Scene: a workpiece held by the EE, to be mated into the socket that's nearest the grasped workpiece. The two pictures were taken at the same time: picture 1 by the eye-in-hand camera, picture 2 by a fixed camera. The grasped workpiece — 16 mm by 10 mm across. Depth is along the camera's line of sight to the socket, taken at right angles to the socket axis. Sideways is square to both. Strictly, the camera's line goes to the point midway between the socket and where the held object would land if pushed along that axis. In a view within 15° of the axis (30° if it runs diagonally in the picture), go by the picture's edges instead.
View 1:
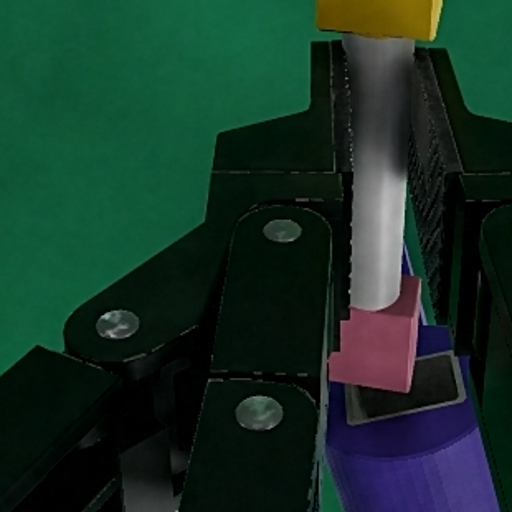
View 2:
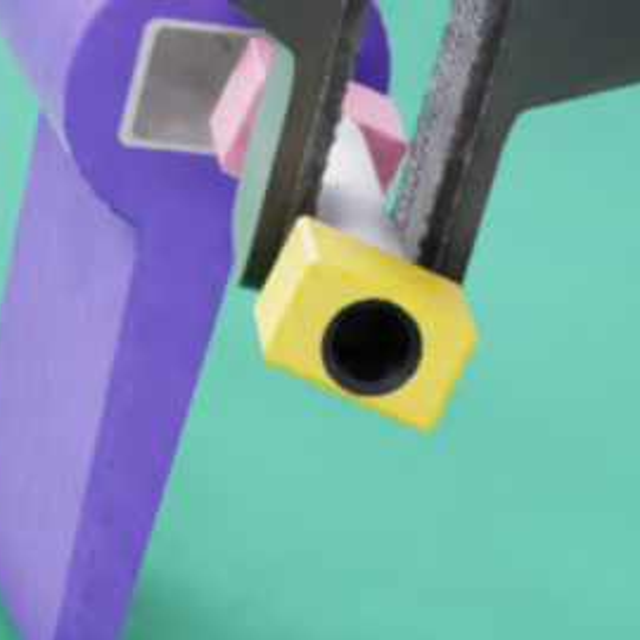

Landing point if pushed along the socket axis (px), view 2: (280, 79)
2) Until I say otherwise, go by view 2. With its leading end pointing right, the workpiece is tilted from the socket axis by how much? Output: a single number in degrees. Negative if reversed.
4
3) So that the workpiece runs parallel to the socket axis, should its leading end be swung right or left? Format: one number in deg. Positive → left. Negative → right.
4
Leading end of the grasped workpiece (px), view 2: (301, 112)
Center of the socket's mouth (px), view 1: (402, 386)
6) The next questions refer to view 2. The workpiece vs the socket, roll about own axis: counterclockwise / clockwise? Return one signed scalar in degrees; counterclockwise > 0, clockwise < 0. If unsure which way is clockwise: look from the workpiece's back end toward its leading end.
-14
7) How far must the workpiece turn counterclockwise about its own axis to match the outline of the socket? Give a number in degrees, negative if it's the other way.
14
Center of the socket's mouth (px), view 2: (229, 91)
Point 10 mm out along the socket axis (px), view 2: (257, 134)
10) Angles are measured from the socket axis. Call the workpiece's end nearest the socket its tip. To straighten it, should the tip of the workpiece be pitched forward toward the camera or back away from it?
The tip should be pitched forward toward the camera.
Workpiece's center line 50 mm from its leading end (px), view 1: (374, 127)
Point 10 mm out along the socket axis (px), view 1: (389, 342)
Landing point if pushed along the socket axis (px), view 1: (376, 399)
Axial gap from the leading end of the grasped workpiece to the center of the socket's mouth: 8 mm
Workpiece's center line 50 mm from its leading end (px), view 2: (341, 245)
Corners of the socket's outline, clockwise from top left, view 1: (350, 375), (449, 353), (459, 399), (353, 421)
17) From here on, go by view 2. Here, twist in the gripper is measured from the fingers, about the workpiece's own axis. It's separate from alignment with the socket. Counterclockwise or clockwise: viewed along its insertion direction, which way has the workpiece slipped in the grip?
It has slipped clockwise in the grip.
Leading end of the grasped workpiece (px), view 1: (365, 365)
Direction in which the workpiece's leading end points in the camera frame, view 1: [0.02, 0.82, 0.57]
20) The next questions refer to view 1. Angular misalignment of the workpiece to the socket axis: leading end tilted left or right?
Left
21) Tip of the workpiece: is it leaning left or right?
Left.
